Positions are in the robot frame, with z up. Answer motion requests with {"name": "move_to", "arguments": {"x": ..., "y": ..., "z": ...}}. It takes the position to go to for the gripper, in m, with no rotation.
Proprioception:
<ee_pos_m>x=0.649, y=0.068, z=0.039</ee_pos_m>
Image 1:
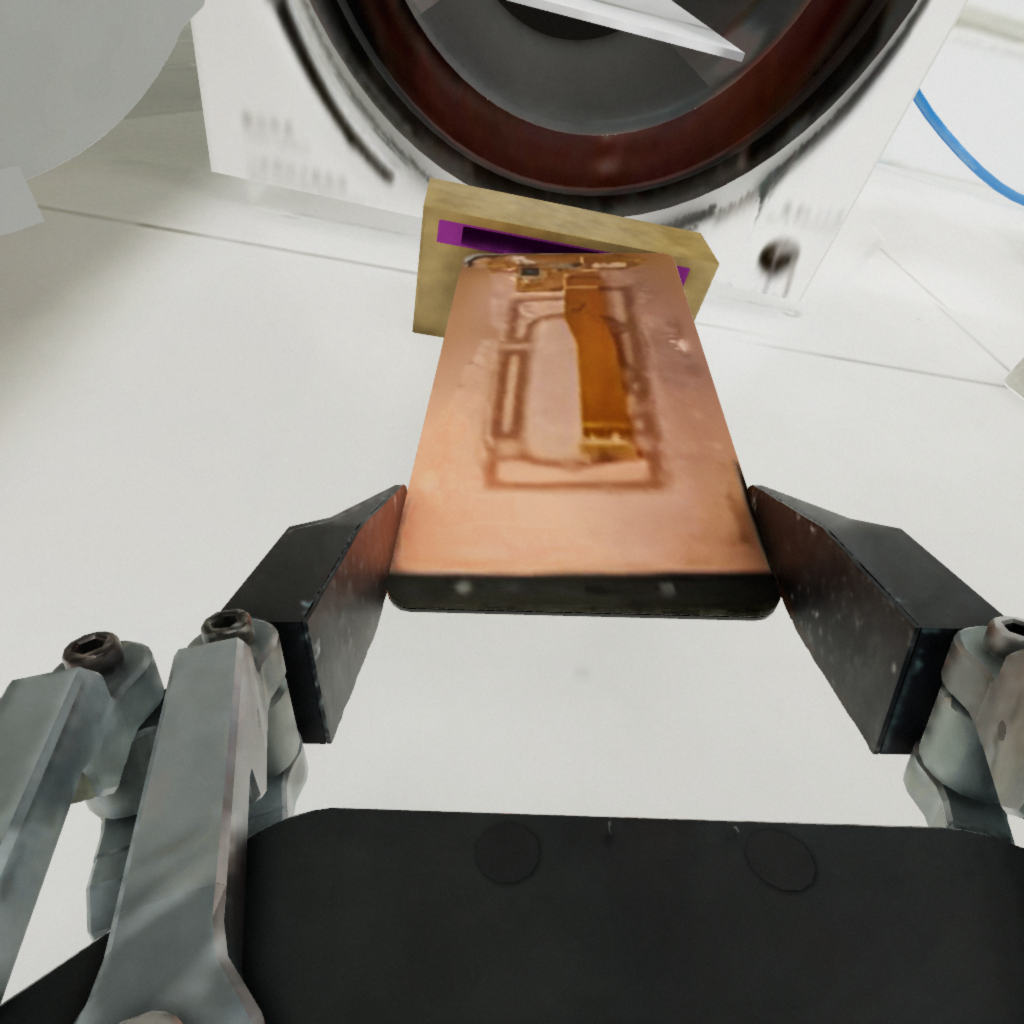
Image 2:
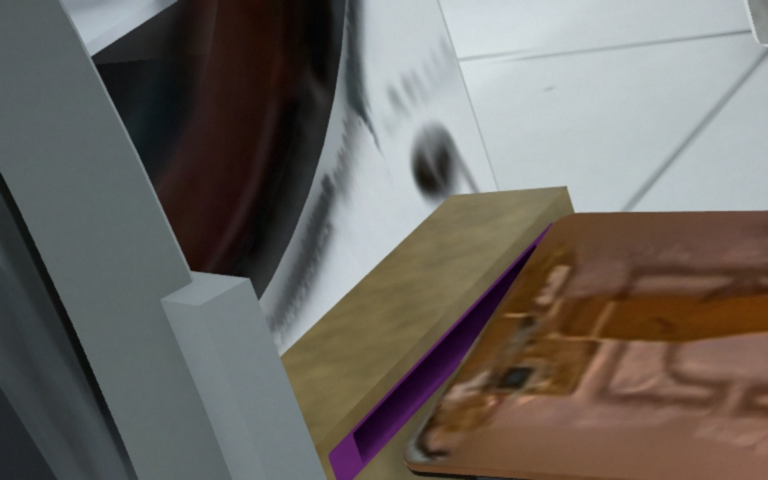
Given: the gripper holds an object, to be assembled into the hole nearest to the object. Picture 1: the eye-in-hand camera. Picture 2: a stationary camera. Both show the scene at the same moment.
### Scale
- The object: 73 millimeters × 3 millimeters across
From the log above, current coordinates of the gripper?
x=0.649, y=0.068, z=0.039

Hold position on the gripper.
{"name": "move_to", "arguments": {"x": 0.649, "y": 0.068, "z": 0.039}}
